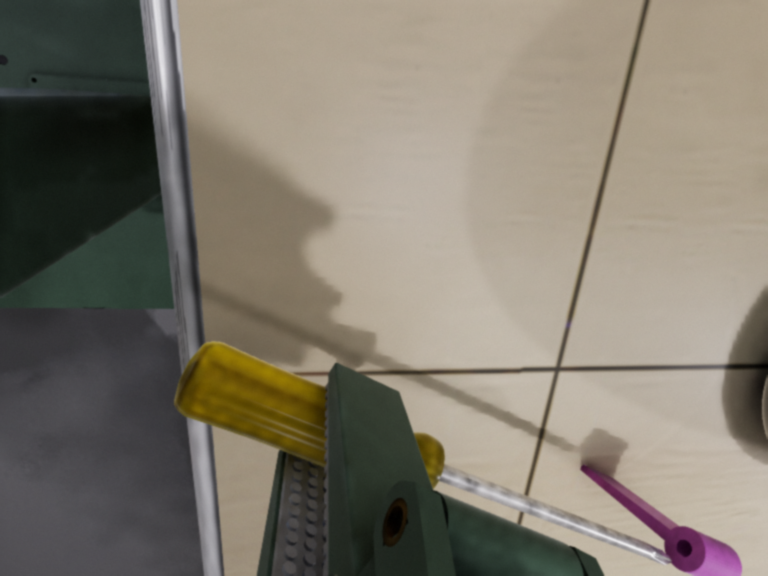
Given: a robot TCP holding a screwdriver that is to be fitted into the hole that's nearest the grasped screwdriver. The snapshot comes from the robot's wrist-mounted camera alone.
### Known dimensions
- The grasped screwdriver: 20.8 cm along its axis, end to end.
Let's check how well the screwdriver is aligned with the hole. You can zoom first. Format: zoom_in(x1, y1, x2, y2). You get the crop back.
zoom_in(610, 476, 710, 576)
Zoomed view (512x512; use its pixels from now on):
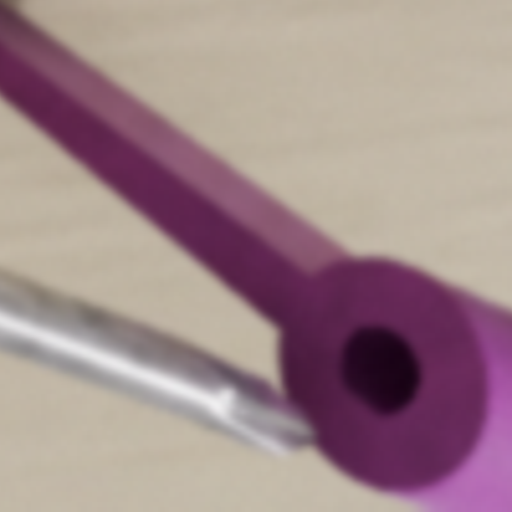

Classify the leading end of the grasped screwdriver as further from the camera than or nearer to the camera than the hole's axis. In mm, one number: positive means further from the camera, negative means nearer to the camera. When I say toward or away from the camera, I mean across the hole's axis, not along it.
+4.1

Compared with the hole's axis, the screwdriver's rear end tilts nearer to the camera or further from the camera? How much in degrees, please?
0 degrees

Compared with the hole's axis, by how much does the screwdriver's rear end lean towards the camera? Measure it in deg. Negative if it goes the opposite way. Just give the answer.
0

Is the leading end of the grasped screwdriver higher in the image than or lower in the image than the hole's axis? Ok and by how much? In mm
lower, 6.7 mm

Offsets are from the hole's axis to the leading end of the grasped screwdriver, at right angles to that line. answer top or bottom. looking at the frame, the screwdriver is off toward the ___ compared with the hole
bottom
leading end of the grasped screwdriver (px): (309, 434)
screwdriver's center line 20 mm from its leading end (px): (146, 371)
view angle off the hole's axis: 33 degrees
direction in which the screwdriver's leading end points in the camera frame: [0.84, 0.44, 0.32]

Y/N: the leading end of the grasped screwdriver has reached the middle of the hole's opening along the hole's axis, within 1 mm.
yes
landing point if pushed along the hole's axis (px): (314, 436)
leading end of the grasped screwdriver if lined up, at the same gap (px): (374, 368)
